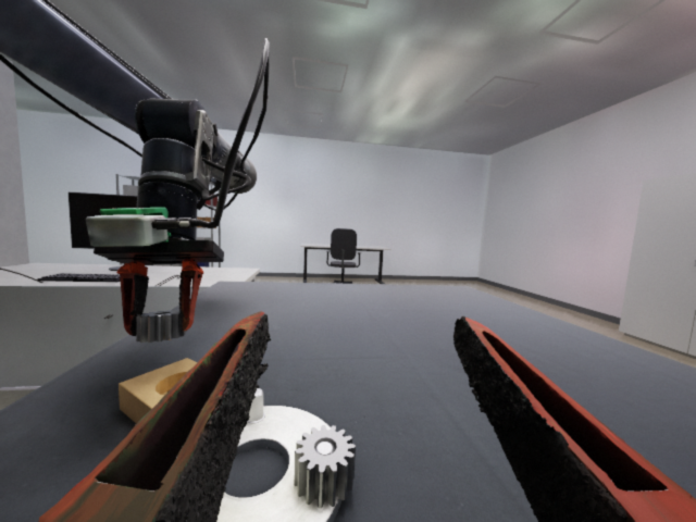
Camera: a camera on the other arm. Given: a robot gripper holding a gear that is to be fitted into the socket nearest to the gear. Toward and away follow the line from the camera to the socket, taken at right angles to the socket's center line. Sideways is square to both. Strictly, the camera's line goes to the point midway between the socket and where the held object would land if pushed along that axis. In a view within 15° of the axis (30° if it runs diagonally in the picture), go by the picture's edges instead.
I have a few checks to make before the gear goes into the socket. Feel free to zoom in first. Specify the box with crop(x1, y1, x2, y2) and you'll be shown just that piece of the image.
crop(50, 270, 220, 440)
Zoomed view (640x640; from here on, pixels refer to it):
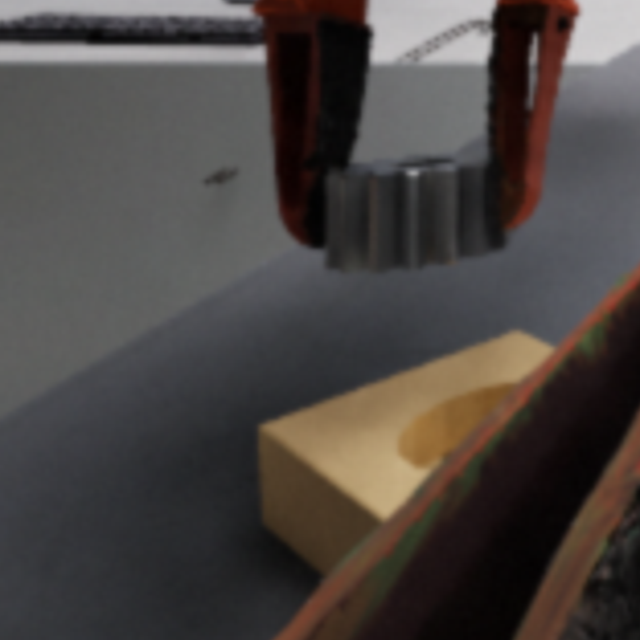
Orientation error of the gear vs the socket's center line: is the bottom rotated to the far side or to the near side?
near side
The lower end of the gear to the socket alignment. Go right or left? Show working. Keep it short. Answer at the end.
Bottom at (421, 254), socket at (496, 422)
Gap along the axis ≈ 38.0 mm
Pushed straight in, it lands at (425, 382)
Its miss has a component of 70.8 px left
Scale that way ≈ 4.46 px/mm
Offset = 70.8 / 4.46 = 15.9 mm
=> right
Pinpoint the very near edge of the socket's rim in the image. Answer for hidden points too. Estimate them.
(500, 464)
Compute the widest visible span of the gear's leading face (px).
186
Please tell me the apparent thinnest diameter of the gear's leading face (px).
29
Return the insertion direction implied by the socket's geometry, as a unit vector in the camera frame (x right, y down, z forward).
[-0.05, 0.99, 0.11]
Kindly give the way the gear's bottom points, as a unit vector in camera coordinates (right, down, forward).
[0.02, 1.00, -0.03]
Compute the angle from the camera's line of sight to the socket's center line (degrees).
62
